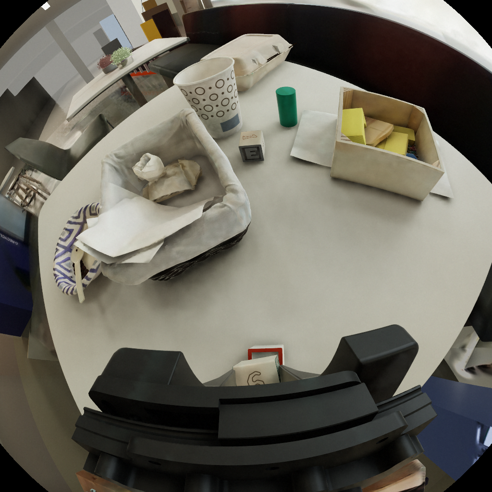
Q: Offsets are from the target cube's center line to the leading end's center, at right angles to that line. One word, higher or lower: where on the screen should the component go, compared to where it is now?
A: higher
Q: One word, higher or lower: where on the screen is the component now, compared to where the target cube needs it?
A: lower
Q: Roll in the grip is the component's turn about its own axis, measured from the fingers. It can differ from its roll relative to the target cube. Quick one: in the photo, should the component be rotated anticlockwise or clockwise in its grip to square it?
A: It should be rotated clockwise in its grip.
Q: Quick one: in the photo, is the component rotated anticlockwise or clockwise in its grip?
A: It's rotated anticlockwise in its grip.
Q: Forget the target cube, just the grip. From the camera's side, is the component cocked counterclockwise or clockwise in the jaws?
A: counterclockwise
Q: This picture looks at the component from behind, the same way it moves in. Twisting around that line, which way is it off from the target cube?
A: Counterclockwise.
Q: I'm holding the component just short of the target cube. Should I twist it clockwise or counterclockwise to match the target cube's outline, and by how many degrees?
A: Clockwise, 10 degrees.
